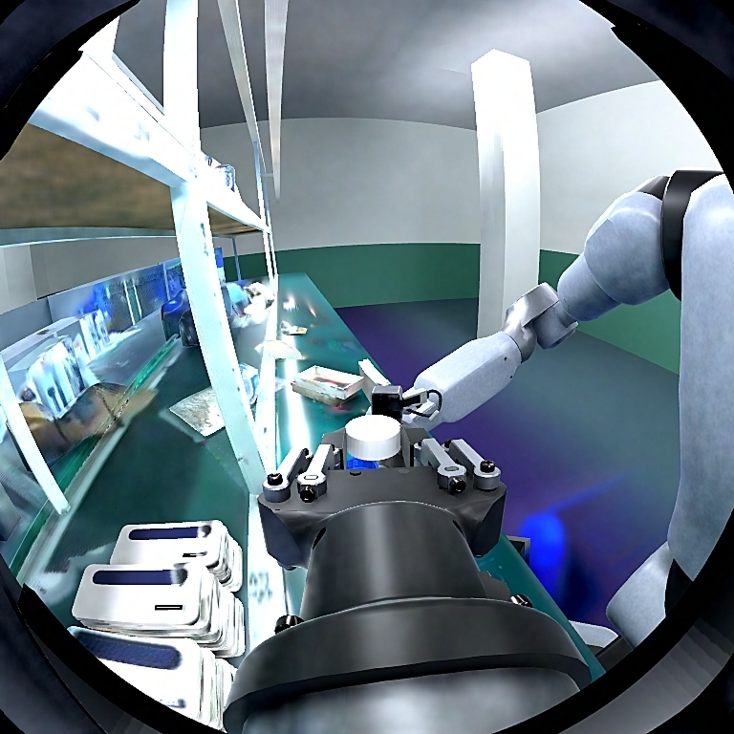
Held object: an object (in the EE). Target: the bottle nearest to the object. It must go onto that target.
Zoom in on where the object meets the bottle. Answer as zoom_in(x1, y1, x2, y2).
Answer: zoom_in(330, 370, 470, 510)
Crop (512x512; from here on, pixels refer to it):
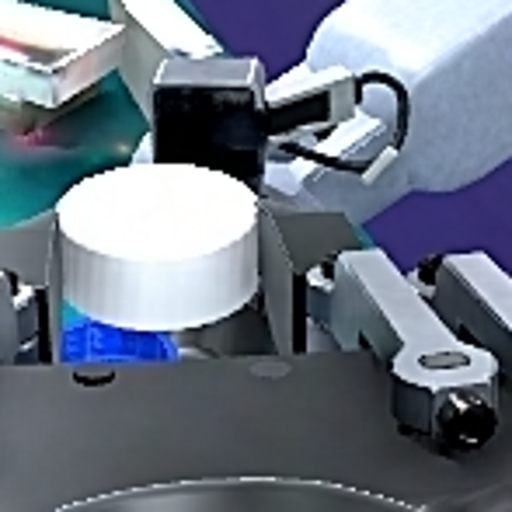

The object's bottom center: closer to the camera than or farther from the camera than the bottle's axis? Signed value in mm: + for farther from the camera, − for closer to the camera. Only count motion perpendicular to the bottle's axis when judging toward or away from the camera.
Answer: -6.9

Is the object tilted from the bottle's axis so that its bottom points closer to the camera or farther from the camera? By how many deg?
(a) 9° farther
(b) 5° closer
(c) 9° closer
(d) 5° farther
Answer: b

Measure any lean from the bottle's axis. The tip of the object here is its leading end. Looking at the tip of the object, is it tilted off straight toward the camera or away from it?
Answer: Toward

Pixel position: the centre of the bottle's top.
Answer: (103, 361)

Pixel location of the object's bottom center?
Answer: (159, 278)

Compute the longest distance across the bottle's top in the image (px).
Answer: 152

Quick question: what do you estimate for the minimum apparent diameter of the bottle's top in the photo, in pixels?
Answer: 93

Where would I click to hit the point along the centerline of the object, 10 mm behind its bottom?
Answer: (158, 230)

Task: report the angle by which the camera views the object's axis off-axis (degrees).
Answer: 60

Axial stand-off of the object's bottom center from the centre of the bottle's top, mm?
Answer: 24.4 mm

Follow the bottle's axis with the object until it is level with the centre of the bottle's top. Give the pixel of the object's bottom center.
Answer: (163, 379)

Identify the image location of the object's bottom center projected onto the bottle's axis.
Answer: (97, 260)
